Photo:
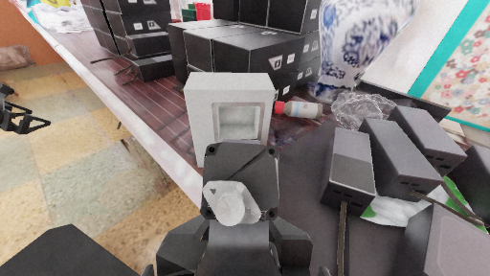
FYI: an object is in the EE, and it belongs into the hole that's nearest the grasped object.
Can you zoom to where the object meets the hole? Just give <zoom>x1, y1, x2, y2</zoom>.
<zoom>180, 110, 290, 220</zoom>
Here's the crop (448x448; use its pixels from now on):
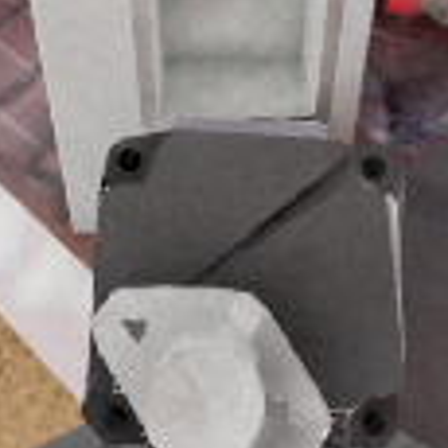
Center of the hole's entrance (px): [237, 55]
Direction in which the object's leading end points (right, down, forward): [0.00, -0.71, 0.71]
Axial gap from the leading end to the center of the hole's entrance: 15.0 mm
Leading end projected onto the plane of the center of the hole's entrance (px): [242, 136]
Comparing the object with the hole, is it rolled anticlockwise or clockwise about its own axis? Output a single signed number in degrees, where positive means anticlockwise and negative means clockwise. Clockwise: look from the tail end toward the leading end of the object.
0
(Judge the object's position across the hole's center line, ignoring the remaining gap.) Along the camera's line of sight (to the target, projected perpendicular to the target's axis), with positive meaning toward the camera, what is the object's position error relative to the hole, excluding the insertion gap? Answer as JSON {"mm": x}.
{"mm": -36.2}
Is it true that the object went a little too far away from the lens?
Yes
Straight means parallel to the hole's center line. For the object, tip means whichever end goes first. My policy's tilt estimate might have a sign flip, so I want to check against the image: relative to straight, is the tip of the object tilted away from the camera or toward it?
The tip is tilted toward the camera.
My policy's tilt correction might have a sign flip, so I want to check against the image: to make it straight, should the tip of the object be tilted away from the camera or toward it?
The tip should be tilted away from the camera.
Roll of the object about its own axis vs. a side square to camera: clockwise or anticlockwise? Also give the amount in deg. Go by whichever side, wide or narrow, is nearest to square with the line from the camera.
1° clockwise
